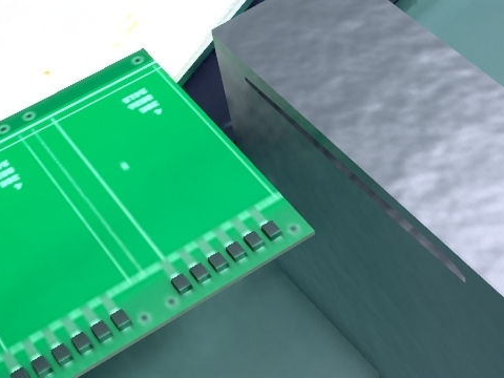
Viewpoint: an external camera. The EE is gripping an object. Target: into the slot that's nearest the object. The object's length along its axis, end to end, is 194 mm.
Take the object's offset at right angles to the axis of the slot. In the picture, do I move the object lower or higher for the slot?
Move it lower in the picture.
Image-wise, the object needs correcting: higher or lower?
Lower
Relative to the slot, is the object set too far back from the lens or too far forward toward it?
Too far back from the lens, 30.0 mm.
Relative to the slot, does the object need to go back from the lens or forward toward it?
Forward toward the lens, 30.0 mm.
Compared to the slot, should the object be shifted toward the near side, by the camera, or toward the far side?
Toward the near side, 30.0 mm.
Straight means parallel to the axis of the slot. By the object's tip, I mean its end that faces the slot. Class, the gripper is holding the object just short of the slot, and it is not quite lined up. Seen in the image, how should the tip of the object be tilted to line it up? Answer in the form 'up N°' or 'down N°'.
up 1.5°
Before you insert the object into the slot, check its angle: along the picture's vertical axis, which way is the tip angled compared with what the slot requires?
Down
